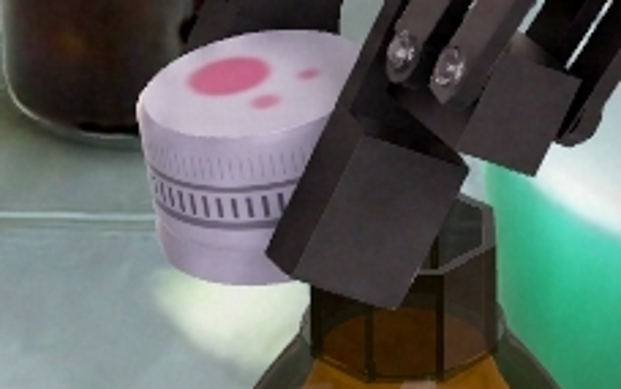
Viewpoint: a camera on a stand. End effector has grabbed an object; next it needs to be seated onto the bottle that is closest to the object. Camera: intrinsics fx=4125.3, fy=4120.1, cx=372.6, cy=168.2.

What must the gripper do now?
Tilt the object's tail end 7.5° right, pivoting on its leading end. Shift the object 14 mm right and 5 mm to the far side. Then push it straight on.
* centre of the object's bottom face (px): (283, 223)
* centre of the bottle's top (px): (402, 227)
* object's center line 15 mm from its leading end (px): (262, 109)
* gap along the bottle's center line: 4 mm
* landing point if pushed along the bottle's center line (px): (284, 251)
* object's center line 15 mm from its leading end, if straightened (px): (279, 108)
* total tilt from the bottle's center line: 7.5°
